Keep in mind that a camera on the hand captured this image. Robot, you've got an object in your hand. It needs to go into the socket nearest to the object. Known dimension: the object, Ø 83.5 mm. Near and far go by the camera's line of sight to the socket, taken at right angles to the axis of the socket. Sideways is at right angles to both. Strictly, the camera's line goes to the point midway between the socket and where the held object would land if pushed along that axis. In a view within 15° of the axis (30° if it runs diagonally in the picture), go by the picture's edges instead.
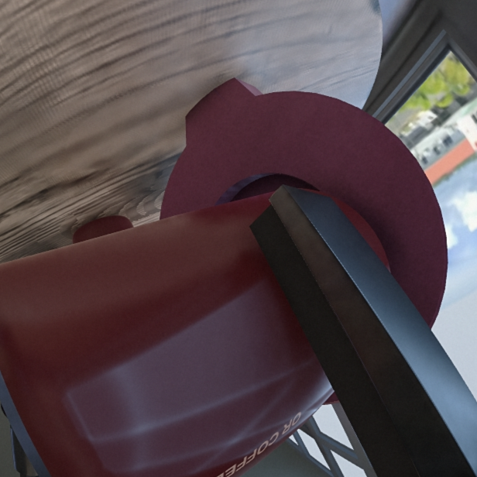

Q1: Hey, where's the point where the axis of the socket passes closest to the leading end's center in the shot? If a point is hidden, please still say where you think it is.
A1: [254, 268]

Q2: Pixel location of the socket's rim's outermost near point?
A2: [343, 218]

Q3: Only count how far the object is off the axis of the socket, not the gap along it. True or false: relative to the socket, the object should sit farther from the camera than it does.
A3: True

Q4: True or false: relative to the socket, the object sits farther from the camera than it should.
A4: False

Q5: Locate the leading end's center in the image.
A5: [294, 285]

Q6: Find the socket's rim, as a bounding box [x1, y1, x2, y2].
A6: [202, 172, 355, 343]

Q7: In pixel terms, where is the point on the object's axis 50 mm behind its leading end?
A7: [221, 331]

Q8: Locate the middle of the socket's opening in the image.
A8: [268, 262]

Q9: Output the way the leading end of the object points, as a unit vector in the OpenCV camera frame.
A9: [0.62, -0.03, 0.78]

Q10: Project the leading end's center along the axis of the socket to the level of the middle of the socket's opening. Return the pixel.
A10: [307, 277]

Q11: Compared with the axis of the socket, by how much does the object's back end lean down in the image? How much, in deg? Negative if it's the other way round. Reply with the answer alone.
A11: 1

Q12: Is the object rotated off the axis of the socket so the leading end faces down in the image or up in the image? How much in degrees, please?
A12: up, 1 deg

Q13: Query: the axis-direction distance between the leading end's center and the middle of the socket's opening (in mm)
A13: 13 mm
